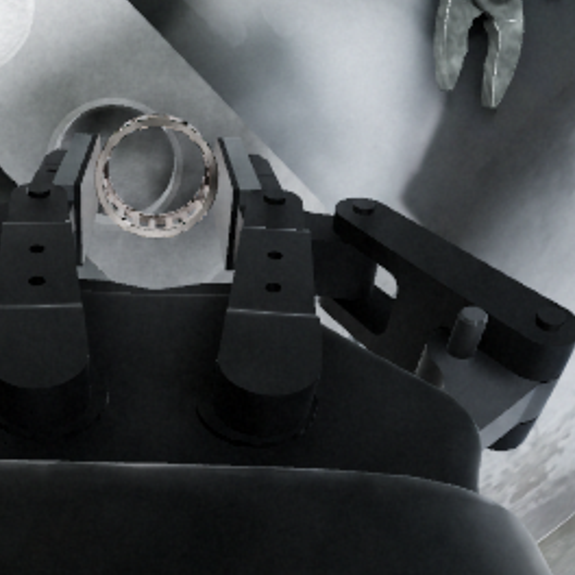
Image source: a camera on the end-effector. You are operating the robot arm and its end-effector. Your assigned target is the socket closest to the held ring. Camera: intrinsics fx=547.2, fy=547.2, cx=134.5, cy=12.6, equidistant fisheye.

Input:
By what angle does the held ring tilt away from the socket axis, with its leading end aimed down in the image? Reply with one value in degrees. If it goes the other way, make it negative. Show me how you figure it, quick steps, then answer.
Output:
Leading end at [156, 168]
10 mm back along its center line: [156, 174]
If it were straight, that would be at [156, 174]
The difference has a component of 0.1 px up in the image
At about 3.46 px/mm, that's 0.1 / 3.46 = 0.0 mm
Its rear end leans asin(0.0 / 10) = 0° that way
Final answer: 0

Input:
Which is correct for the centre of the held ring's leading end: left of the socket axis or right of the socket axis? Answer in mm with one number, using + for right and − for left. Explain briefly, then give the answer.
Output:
Leading end at [156, 168], socket at [113, 165]
Gap along the axis ≈ 3.9 mm
Pushed straight in, it lands at [156, 166]
Its miss has a component of 43.0 px right
Scale that way ≈ 3.26 px/mm
Offset = 43.0 / 3.26 = 13.2 mm
Final answer: 13.2
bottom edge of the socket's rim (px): [113, 225]
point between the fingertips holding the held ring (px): [156, 176]
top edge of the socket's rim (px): [113, 104]
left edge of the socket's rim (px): [52, 164]
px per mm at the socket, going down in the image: 3.2
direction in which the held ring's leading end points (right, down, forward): [0.04, 0.12, 0.99]
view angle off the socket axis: 10°
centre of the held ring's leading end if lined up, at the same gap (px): [112, 168]
